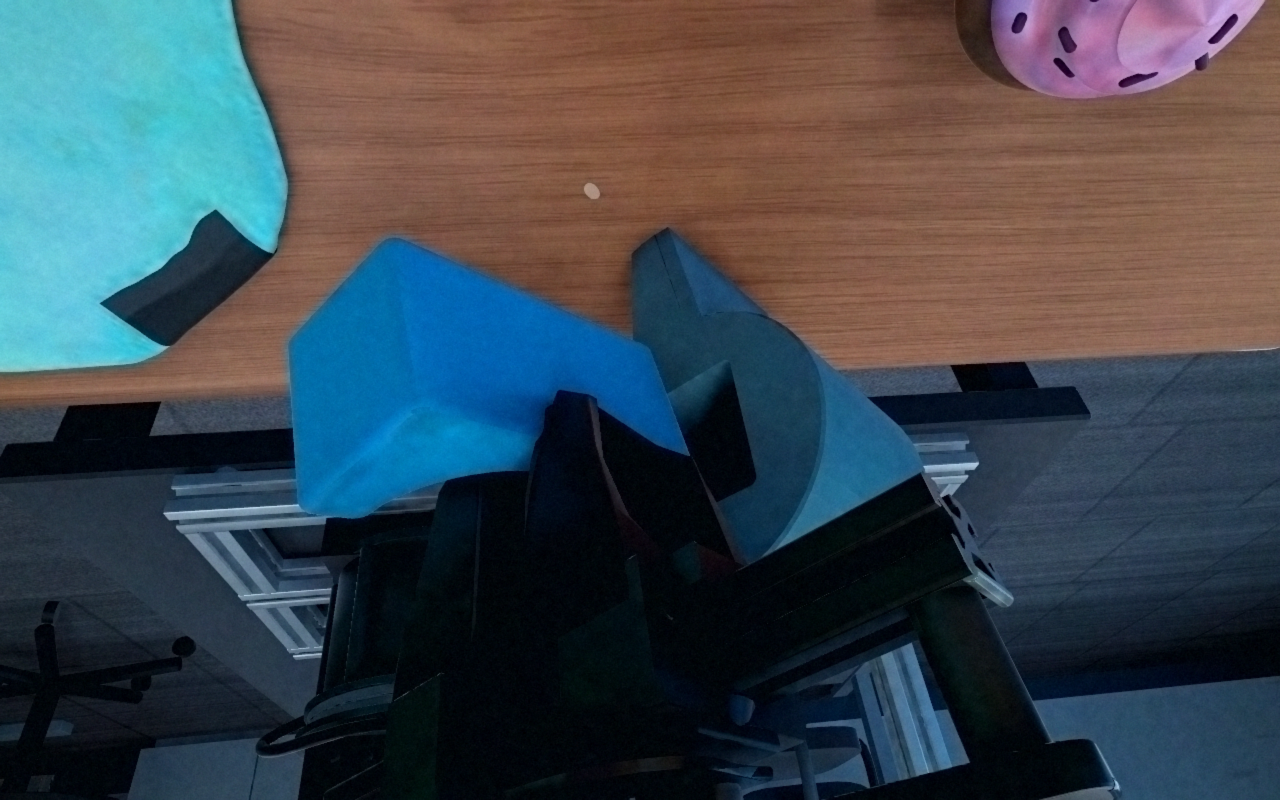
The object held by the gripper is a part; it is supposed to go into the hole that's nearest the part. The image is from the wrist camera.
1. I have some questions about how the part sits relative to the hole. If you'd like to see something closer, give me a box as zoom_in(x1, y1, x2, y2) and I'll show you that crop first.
zoom_in(190, 0, 910, 720)
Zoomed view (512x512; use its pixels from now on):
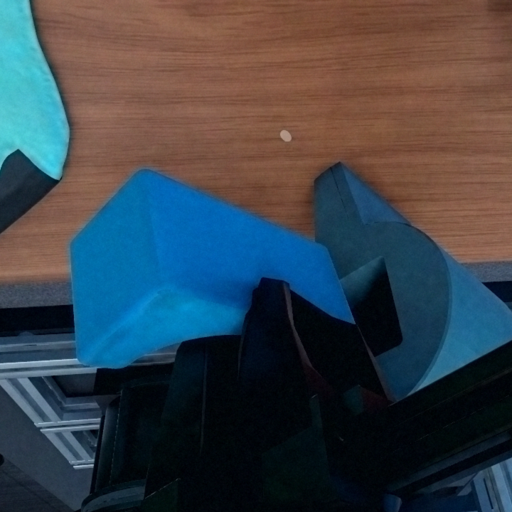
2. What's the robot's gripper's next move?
Swing the part's rear end 7° up in the image and 9° away from the camera, pivoting on its leading end. Turn it 5° clockwise, as seen from its rear end. Shift the part 6.0 mm up in the image. Then push it straight in.
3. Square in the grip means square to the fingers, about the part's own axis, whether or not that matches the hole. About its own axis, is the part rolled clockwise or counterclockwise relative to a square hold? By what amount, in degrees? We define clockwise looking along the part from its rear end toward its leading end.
0°
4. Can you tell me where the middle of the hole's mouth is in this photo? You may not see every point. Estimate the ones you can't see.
[350, 318]
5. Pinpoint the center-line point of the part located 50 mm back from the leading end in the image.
[151, 270]
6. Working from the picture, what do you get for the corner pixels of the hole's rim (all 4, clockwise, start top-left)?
[308, 298], [382, 253], [403, 342], [317, 384]
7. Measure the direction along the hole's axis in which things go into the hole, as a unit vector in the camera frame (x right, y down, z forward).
[0.65, 0.39, 0.65]
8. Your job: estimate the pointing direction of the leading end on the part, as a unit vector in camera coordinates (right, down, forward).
[0.61, 0.24, 0.76]
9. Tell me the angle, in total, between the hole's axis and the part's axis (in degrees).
11°
